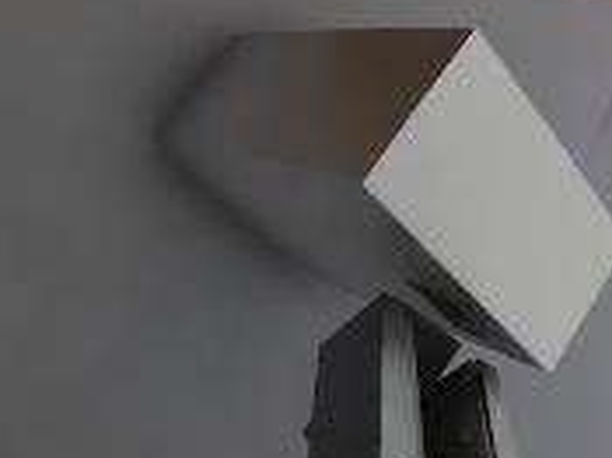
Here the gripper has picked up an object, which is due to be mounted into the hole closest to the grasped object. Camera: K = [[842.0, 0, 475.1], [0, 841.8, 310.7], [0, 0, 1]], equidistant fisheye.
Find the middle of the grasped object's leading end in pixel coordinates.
(431, 321)
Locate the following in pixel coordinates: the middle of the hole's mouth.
(450, 311)
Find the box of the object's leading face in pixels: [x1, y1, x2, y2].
[395, 297, 462, 343]
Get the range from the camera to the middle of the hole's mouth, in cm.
14.7 cm
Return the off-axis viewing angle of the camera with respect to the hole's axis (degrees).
78.3
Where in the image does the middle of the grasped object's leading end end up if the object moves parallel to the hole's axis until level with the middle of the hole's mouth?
(442, 304)
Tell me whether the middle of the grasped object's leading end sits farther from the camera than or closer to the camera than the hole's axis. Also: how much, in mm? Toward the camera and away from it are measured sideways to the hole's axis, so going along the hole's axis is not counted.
Unclear from this view: probably between 7.0 mm closer and 6.0 mm farther. A closer look or another angle would help.
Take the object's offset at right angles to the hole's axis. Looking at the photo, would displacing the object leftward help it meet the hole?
No
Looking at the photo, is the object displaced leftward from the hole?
Yes
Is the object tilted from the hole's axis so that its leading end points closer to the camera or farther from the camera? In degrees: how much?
9.2 degrees closer
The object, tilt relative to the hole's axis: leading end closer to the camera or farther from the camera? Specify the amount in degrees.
9.2 degrees closer
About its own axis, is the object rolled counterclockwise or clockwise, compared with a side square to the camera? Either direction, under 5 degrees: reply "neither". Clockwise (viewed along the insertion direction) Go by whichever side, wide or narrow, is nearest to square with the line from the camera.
Clockwise
